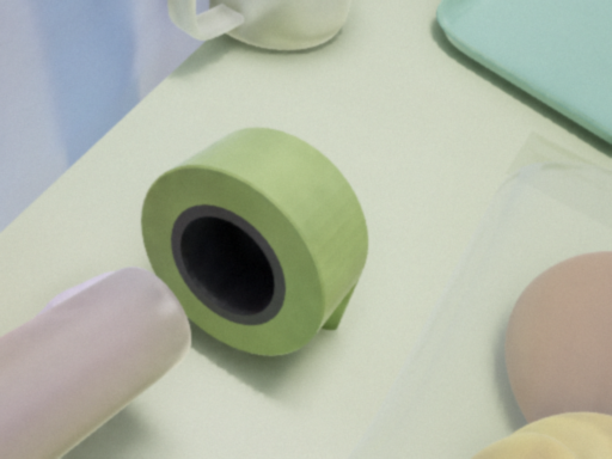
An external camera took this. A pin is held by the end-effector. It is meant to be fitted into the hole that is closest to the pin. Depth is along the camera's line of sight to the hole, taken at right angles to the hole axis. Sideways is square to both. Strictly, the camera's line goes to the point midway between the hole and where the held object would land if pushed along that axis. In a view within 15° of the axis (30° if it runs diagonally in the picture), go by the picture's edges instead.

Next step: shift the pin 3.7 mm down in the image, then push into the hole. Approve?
Not yet. Swing the pin's tail end 6° down in the image, pivoting on its leading end. Then make that move, and guide it straight in.
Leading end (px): [155, 312]
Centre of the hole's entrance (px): [225, 267]
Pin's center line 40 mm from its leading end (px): [22, 402]
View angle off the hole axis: 51°
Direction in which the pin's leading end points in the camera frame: [0.57, -0.41, 0.71]
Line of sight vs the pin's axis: 61°
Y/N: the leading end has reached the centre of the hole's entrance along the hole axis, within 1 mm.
No
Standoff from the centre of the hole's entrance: 27.8 mm
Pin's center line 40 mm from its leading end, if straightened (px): [36, 416]
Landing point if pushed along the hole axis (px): [216, 260]
